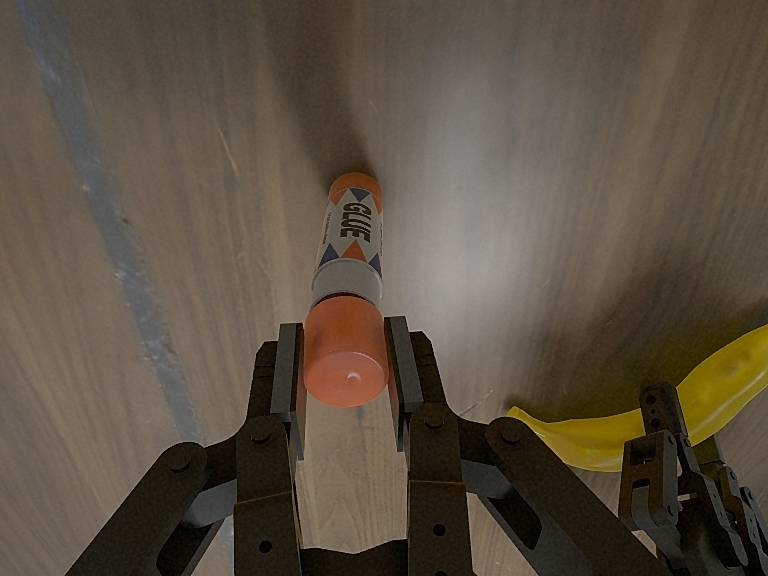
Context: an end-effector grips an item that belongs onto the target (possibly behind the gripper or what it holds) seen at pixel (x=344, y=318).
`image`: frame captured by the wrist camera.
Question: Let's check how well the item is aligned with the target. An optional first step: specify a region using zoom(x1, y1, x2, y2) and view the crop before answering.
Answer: zoom(290, 280, 440, 430)
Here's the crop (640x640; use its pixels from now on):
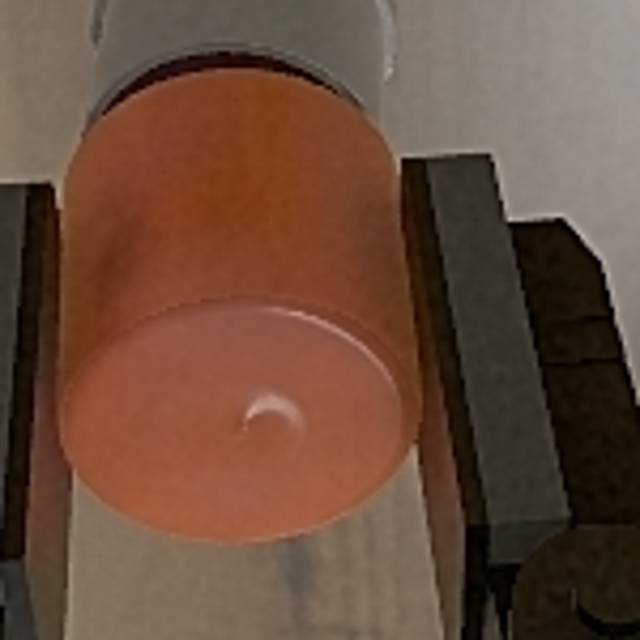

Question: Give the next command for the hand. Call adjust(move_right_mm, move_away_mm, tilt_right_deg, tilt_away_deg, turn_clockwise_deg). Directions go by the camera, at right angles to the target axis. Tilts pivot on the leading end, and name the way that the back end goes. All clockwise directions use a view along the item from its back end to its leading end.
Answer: adjust(-0.3, -0.4, -5, 0, 0)

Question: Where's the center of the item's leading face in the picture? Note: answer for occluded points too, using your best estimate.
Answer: [232, 201]

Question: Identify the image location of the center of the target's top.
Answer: [232, 164]

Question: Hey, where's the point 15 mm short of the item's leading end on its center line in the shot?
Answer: [237, 332]

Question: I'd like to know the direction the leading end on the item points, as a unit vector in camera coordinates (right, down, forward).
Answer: [-0.09, -0.59, 0.80]

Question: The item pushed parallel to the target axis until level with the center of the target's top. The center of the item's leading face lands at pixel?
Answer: [235, 168]

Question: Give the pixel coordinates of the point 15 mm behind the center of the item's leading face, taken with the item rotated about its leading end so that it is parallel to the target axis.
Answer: [220, 331]
